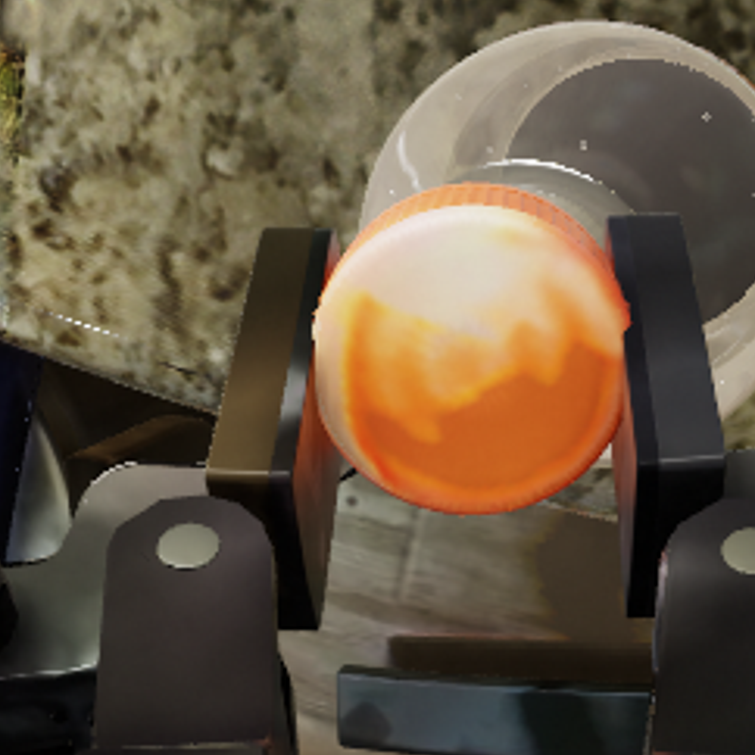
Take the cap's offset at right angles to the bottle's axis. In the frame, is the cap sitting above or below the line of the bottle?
Above
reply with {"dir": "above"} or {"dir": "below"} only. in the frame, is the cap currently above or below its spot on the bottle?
{"dir": "above"}
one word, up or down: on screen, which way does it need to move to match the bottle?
down
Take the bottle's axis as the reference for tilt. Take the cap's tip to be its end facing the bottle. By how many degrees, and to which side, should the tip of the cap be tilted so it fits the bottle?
11° to the right
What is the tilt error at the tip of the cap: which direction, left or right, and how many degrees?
Left, 11°
